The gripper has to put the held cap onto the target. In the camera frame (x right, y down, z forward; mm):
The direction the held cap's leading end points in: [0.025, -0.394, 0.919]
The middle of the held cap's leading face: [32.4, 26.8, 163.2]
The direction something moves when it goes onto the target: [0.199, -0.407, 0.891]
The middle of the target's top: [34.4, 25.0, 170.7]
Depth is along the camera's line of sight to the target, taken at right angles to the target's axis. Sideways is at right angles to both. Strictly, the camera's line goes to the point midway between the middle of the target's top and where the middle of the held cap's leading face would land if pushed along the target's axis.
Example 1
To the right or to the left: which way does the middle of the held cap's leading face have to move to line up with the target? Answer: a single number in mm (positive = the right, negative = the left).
0.4

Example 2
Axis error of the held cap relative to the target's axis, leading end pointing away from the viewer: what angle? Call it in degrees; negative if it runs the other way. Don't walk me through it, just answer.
1

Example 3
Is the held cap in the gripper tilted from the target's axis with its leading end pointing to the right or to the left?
Left

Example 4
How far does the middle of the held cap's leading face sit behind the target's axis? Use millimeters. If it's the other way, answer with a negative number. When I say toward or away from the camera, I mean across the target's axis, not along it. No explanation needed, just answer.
-1.5
